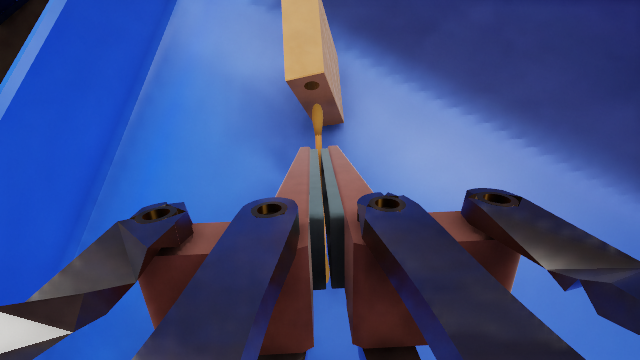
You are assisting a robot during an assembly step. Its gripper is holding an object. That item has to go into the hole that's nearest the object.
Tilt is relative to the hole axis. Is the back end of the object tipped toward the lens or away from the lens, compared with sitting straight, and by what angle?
Away from the lens, 15°
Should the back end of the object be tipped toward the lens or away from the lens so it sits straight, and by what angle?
Toward the lens, 15°
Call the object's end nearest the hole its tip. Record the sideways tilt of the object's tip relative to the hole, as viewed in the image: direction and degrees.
Right, 2°
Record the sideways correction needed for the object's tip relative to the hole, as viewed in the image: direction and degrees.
Left, 2°
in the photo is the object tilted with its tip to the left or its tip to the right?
right
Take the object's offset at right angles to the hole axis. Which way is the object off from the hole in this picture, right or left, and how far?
Right, 1.6 mm
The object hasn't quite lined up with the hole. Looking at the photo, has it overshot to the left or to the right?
It has overshot to the right.
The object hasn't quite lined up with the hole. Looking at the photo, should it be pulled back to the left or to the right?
It should be pulled back to the left.
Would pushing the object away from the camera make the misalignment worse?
Yes
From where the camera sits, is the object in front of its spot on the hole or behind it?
behind
